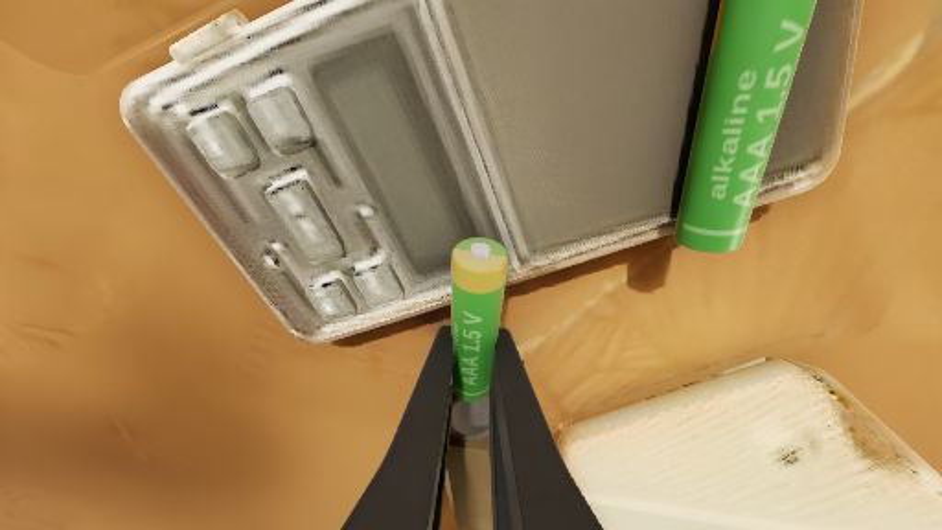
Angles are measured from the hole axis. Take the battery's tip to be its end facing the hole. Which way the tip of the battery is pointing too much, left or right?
It points too much to the left.

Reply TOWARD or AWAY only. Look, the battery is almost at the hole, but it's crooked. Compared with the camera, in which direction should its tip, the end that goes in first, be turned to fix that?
TOWARD

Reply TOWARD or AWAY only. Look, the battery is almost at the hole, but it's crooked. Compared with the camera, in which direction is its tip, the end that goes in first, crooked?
AWAY

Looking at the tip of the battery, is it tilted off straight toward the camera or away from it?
Away

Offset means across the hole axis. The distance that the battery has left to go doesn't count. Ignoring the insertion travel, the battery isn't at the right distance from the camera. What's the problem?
It's too far from the camera.
